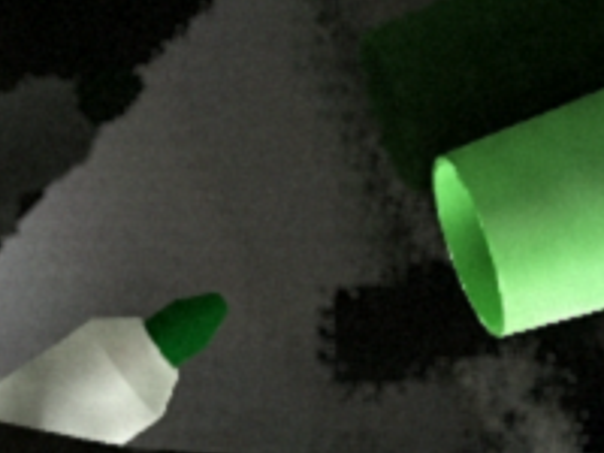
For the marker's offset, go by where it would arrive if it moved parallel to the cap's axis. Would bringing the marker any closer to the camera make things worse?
Yes

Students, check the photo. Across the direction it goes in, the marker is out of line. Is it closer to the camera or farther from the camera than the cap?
Closer

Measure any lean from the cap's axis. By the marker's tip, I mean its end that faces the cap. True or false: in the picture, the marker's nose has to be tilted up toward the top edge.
False

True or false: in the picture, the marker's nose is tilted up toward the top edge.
True

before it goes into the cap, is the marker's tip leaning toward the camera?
yes

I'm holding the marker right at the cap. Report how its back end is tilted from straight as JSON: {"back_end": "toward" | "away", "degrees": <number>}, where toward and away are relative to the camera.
{"back_end": "away", "degrees": 5}

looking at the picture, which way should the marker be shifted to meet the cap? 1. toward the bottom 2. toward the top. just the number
1

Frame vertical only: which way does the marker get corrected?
Toward the bottom
